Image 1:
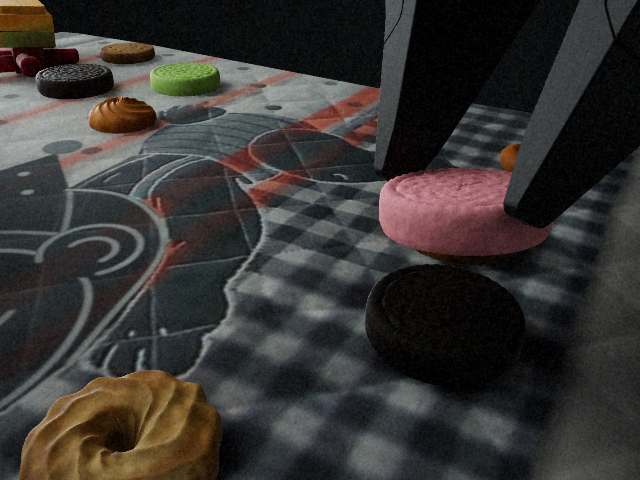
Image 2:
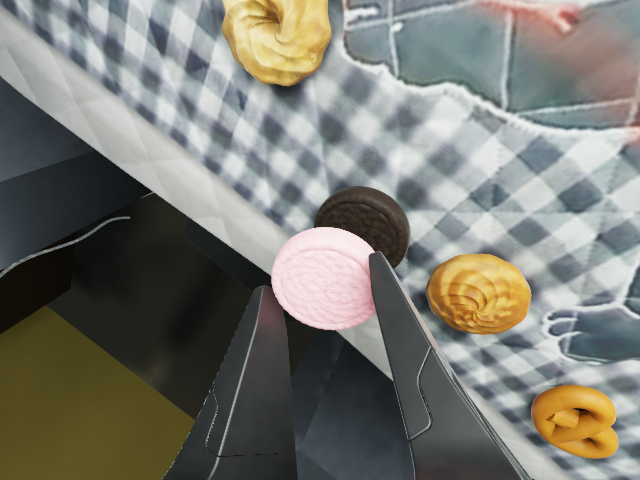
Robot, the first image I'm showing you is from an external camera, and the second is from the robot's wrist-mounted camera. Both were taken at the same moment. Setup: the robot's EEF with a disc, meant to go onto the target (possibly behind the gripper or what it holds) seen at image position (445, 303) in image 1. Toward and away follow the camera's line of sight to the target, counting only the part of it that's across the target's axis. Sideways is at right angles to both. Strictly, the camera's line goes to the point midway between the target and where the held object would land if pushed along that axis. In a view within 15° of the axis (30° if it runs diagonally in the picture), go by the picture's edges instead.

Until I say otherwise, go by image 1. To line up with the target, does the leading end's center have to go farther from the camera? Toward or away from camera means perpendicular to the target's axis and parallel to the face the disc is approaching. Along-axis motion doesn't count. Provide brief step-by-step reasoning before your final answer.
Image 1: leading end at (462, 226), target at (445, 303)
Image 2: leading end at (329, 273), target at (356, 240)
Let g be the gap along the axis, d the offset away from image 1's camera, and s the offset to the right in image 1
s ≈ 1.0 mm
In image 1 it looks 18.8 mm out along the axis: 0.81 g + 0.59 d = 18.8
In image 2 it looks -2.9 mm across the axis (right is positive): 1.0 d - 0.01 s = -2.9
Solving: g = 25.3 mm, d = -2.9 mm
Final answer: yes
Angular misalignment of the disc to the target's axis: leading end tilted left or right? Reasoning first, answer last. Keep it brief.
Leading end at (462, 226)
10 mm back along its center line: (464, 185)
If it were straight, that would be at (469, 188)
The difference has a component of 5.3 px left
At about 4.45 px/mm, that's 5.3 / 4.45 = 1.2 mm
Its rear end leans asin(1.2 / 10) = 7° that way, so its leading end points right
Final answer: right
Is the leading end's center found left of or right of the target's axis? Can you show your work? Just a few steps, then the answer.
Leading end at (462, 226), target at (445, 303)
Gap along the axis ≈ 25.3 mm
Pushed straight on, it lands at (448, 310)
Its miss has a component of 3.9 px right
Scale that way ≈ 3.9 px/mm
Offset = 3.9 / 3.9 = 1.0 mm
Final answer: right
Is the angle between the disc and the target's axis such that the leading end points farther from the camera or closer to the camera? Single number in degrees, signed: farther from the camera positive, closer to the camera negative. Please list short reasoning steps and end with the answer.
Leading end at (462, 226)
10 mm back along its center line: (464, 185)
If it were straight, that would be at (469, 188)
The difference has a component of 3.0 px farther from the camera
At about 1.81 px/mm, that's 3.0 / 1.81 = 1.7 mm
Its rear end leans asin(1.7 / 10) = 10° that way, so its leading end points closer to the camera
Final answer: -10
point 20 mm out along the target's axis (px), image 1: (456, 238)
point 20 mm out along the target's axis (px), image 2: (341, 267)
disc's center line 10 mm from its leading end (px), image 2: (324, 290)
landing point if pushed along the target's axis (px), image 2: (350, 238)
